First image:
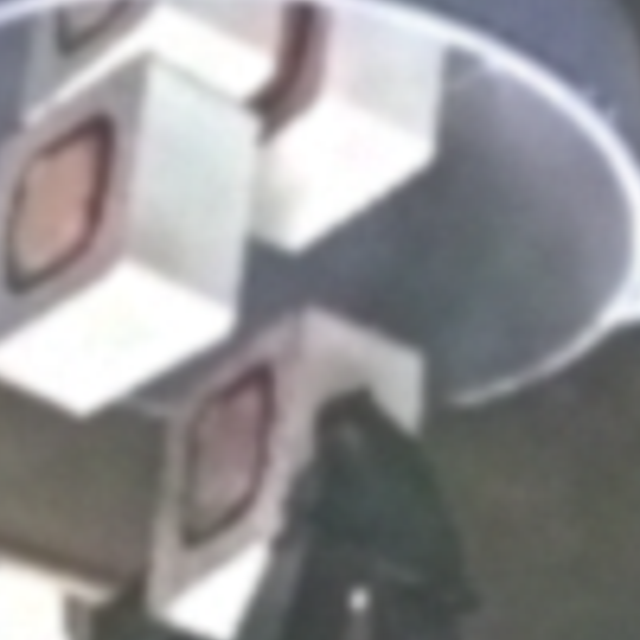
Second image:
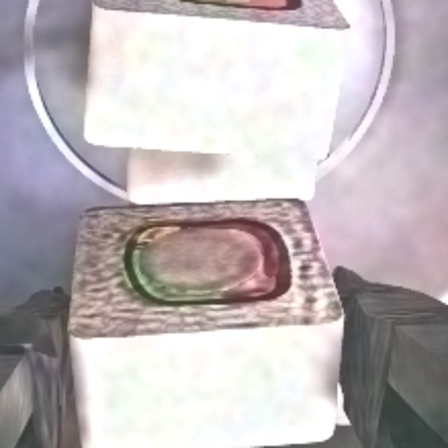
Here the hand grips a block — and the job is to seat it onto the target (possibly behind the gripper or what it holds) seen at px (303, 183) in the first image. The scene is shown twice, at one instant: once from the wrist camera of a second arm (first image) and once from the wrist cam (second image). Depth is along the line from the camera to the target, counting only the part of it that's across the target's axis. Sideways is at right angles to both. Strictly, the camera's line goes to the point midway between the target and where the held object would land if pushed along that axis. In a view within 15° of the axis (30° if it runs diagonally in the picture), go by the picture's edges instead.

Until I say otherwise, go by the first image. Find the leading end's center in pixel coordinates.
(296, 367)
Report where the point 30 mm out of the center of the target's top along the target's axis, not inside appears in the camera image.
(285, 361)
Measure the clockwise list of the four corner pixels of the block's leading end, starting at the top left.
(173, 391), (305, 293), (424, 343), (288, 437)
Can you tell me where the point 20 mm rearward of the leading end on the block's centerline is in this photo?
(284, 489)
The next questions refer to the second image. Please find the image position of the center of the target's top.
(224, 154)
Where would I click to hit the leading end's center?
(194, 255)
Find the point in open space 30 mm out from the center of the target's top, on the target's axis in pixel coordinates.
(242, 234)
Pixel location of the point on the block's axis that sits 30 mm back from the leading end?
(208, 363)
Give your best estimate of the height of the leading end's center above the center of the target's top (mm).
25.4 mm
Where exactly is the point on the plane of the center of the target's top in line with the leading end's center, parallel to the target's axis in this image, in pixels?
(185, 186)
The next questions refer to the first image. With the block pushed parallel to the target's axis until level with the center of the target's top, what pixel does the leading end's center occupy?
(311, 220)
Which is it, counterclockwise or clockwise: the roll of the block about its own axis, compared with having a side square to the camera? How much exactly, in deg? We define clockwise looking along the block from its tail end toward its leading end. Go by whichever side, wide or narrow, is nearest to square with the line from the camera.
clockwise, 30 deg
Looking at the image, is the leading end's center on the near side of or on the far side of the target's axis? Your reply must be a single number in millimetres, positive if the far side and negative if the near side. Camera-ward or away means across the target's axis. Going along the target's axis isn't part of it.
9.8
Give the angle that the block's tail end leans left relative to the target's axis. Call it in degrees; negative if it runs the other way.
0
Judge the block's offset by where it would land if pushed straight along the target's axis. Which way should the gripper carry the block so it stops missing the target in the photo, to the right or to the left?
It should carry it to the left.
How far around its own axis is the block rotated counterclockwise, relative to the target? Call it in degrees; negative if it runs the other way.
1
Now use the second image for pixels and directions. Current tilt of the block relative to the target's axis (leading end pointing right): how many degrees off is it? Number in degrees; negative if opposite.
0
